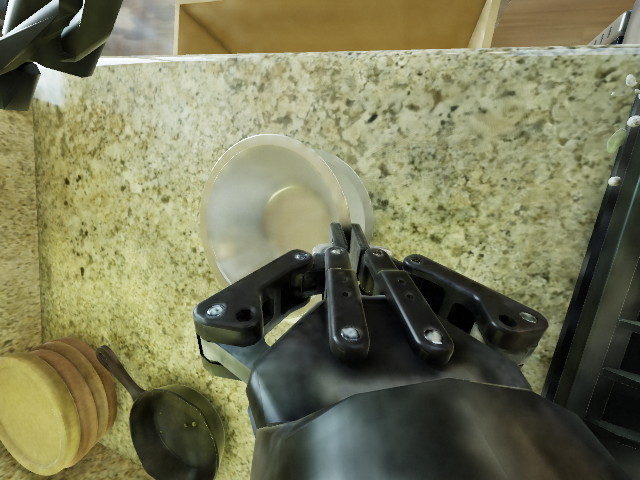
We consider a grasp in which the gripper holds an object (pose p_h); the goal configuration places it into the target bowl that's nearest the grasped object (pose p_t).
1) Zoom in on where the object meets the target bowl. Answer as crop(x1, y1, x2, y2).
crop(170, 110, 400, 340)
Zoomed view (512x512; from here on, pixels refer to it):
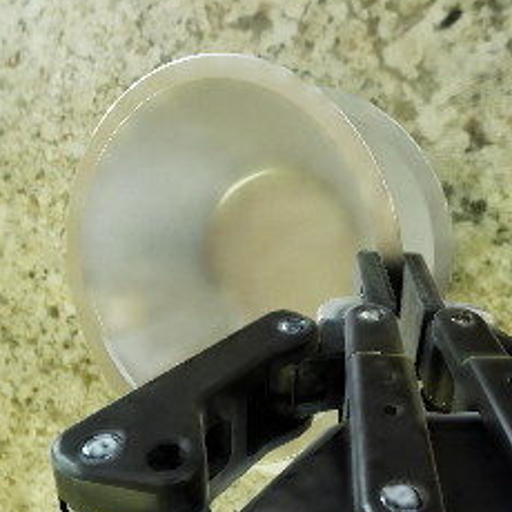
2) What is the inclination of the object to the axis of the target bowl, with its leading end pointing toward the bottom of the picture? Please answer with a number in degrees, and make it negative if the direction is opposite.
0
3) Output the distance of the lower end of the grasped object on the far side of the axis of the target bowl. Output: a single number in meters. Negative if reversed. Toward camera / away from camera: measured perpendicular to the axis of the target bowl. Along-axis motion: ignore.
0.000
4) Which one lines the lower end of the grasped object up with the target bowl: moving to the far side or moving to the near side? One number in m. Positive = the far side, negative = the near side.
0.000
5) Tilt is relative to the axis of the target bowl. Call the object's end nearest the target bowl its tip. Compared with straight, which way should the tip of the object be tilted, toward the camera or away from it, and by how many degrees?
Away from the camera, 9°
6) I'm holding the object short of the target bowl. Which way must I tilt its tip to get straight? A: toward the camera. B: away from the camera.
B
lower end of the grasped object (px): (281, 257)
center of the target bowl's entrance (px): (286, 252)
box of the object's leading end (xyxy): [210, 166, 363, 344]
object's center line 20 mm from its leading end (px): (254, 261)
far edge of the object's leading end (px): (211, 267)
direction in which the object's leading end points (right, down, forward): [0.44, -0.13, 0.89]
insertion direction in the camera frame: [0.30, -0.11, 0.95]
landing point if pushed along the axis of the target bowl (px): (287, 256)
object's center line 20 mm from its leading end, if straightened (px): (261, 260)
